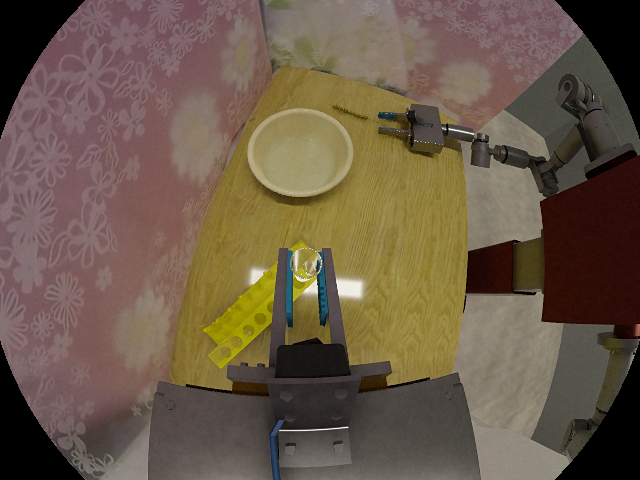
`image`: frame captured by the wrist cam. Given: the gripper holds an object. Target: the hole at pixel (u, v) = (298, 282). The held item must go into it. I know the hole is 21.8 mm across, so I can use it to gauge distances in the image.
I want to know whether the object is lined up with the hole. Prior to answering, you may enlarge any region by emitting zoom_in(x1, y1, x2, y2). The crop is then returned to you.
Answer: zoom_in(250, 220, 350, 320)
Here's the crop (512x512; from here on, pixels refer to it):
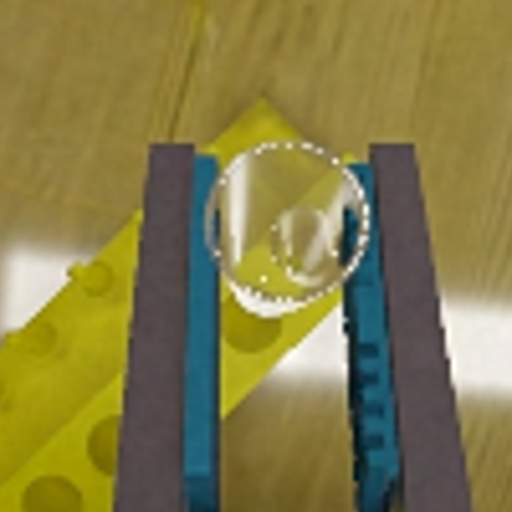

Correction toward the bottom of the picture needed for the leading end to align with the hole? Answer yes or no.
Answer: Yes

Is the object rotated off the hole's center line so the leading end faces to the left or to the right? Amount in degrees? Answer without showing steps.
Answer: 0°

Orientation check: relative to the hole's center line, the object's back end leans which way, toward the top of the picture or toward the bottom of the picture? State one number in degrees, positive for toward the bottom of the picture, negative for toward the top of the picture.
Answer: 0

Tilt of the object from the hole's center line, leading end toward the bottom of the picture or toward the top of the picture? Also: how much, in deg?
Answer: 0°

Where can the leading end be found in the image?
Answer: (268, 280)

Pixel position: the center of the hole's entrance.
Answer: (250, 320)

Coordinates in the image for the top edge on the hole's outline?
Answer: (250, 289)

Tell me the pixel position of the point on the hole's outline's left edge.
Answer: (218, 320)

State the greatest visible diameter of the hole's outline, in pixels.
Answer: 64 px

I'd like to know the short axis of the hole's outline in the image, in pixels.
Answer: 63 px

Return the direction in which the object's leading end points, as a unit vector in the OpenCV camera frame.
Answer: [-0.09, 0.19, 0.98]

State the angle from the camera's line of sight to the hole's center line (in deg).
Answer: 0°

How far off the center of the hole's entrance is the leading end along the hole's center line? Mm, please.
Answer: Unclear from nearly end-on: roughly 68 to 109 mm. A side view would settle it.

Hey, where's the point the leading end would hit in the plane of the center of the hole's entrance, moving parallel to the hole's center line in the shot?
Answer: (263, 290)

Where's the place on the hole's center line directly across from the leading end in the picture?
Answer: (250, 320)
